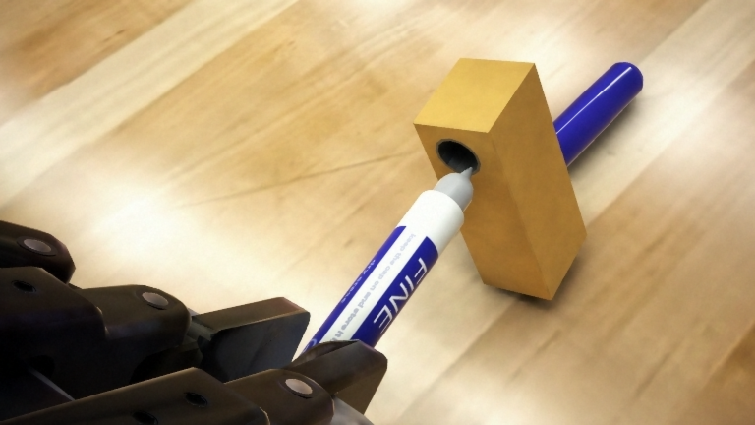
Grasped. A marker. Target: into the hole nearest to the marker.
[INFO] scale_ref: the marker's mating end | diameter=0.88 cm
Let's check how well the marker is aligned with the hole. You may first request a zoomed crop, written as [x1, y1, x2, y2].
[370, 120, 550, 300]
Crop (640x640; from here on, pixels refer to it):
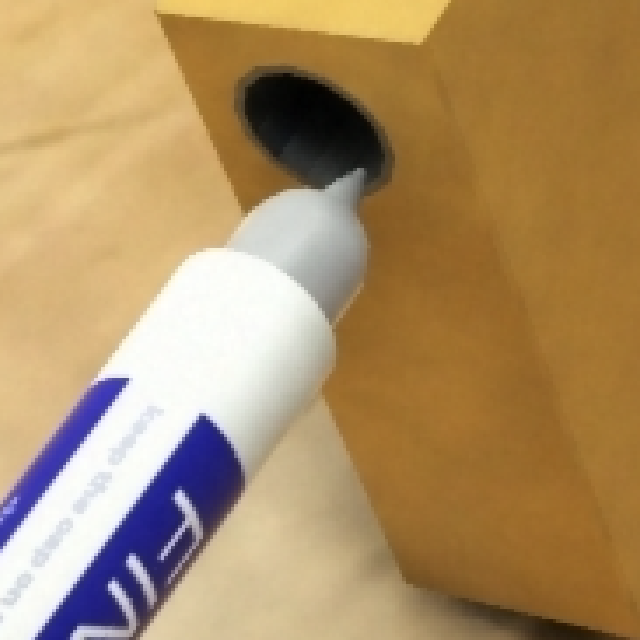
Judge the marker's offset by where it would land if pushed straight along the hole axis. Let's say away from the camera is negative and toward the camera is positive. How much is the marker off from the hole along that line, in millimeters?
+1.6 mm
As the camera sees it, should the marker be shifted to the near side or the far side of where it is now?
the far side
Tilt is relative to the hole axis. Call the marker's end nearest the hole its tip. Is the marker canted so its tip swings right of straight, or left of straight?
Right
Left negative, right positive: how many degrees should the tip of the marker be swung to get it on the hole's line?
-2°
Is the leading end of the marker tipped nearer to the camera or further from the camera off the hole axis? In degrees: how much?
5° further
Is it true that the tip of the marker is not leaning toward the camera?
Yes
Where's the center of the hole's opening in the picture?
(313, 132)
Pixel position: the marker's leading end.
(361, 172)
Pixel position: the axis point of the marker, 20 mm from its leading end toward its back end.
(215, 371)
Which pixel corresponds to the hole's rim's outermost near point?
(338, 93)
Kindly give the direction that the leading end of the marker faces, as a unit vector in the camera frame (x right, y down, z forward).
[0.52, -0.66, 0.55]
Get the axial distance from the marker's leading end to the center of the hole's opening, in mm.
1.7
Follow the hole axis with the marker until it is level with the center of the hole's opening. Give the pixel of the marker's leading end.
(373, 155)
